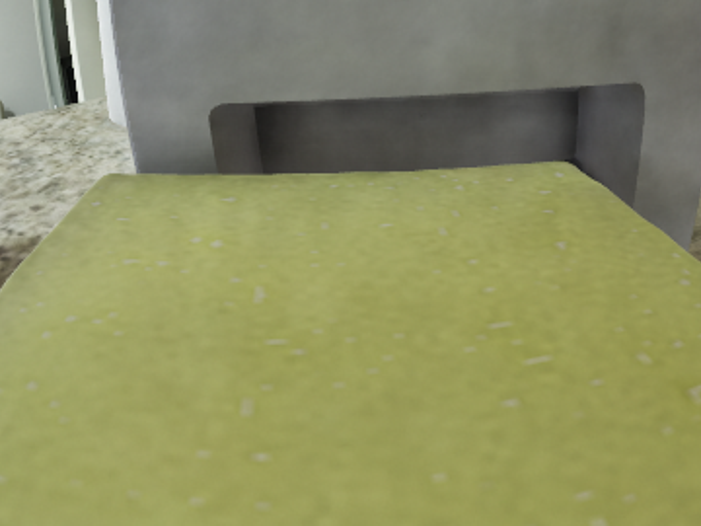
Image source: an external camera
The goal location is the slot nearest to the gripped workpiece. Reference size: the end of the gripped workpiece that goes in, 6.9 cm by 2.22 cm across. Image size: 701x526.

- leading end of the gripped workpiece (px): (340, 237)
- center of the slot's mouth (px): (439, 172)
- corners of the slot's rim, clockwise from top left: (206, 104), (647, 78), (631, 217), (232, 249)
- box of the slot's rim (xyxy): [206, 78, 647, 249]
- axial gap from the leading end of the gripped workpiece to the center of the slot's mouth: 13 mm
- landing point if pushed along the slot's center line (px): (344, 196)
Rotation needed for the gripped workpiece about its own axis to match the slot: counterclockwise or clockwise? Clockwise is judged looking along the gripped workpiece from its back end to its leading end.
counterclockwise
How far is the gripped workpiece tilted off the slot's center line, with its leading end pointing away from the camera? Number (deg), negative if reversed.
1
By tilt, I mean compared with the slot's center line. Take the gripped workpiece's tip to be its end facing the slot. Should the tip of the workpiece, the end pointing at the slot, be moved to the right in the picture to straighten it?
Yes
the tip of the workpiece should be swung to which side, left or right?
right
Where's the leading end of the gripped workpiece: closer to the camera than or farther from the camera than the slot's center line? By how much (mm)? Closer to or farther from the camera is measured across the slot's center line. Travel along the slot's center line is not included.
3 mm farther
